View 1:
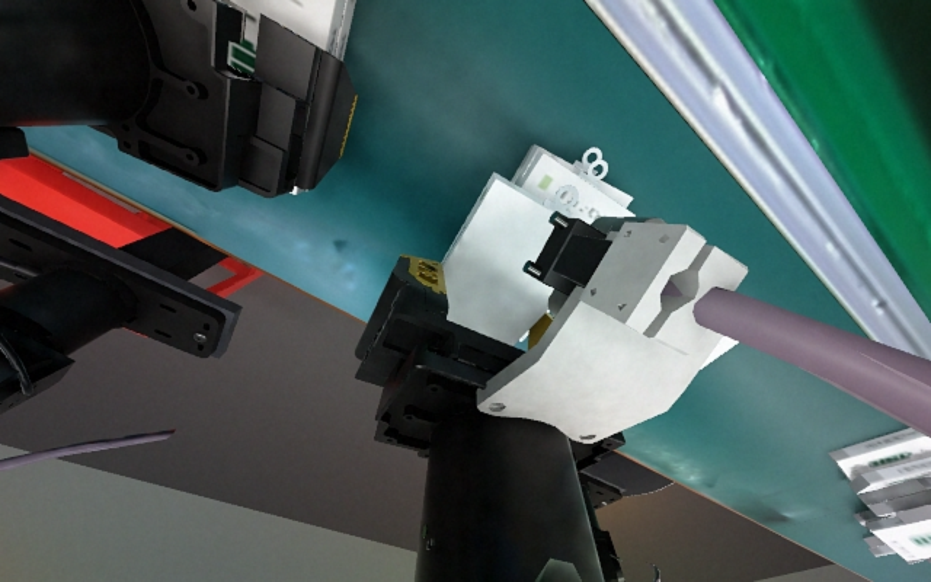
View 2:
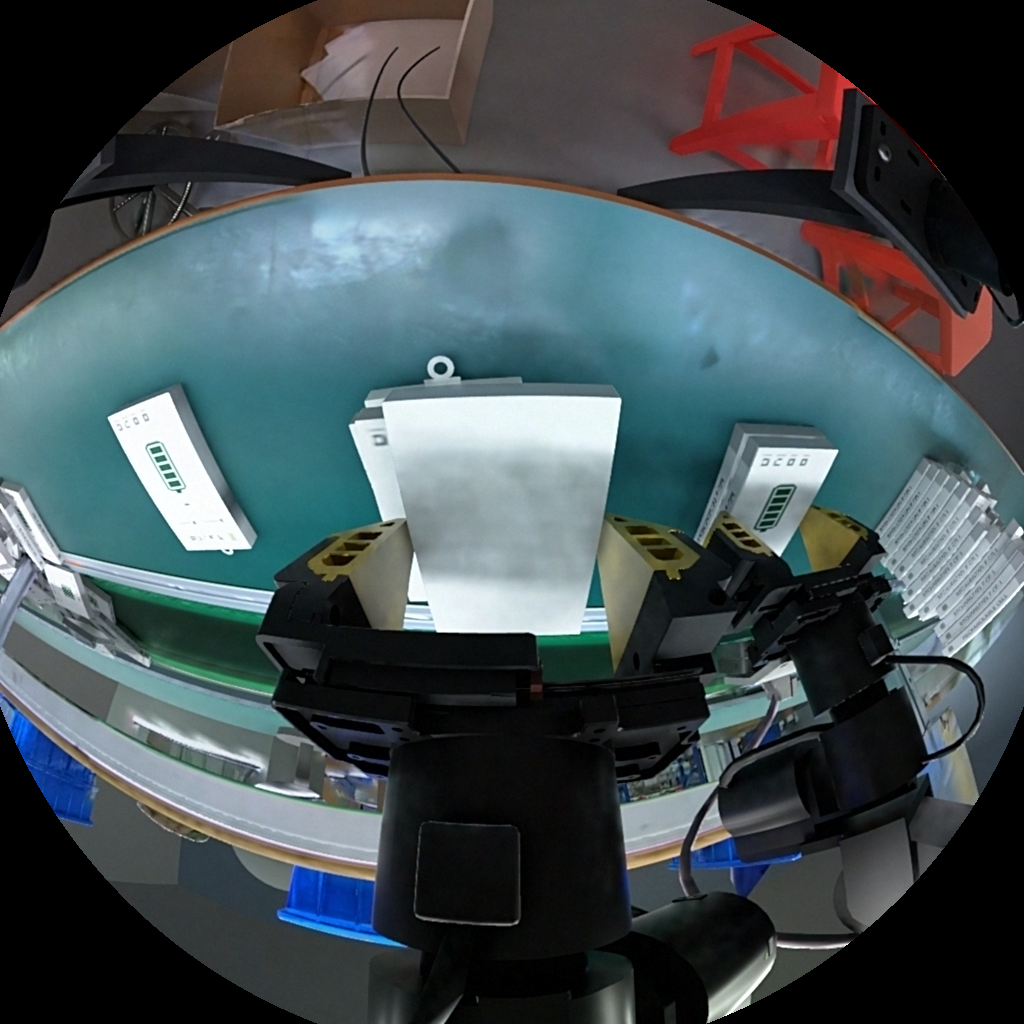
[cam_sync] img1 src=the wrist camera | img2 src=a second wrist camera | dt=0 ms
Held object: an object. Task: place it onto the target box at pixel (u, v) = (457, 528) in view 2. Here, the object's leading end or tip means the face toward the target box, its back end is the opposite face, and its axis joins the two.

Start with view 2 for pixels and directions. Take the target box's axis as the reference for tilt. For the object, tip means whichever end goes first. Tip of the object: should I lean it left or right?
Left.

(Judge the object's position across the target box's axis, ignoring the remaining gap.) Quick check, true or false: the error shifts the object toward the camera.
True

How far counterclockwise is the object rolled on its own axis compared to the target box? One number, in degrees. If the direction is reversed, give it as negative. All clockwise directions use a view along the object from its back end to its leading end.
+1

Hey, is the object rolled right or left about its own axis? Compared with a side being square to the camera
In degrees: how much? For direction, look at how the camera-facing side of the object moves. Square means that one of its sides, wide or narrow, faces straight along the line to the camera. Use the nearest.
left, 3 degrees

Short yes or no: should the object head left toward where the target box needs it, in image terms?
Yes

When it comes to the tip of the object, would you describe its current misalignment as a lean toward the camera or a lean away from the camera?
Away

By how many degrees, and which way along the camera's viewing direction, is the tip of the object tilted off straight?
4° away from the camera
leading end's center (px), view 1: (490, 286)
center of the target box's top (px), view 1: (530, 265)
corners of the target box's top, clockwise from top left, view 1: (543, 151), (637, 215), (522, 342), (443, 306)
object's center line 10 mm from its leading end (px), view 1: (491, 295)
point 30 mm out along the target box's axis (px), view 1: (538, 286)
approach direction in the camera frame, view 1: [0.02, -0.53, 0.84]
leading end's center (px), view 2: (505, 528)
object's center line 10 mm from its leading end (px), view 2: (505, 544)
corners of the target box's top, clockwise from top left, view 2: (353, 420), (539, 410), (529, 598), (409, 601)
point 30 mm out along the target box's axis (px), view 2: (455, 574)
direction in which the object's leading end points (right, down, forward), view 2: [0.00, -0.62, 0.78]
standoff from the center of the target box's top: 21.3 mm
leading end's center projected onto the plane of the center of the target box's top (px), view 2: (503, 497)
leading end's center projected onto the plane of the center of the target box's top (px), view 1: (489, 272)
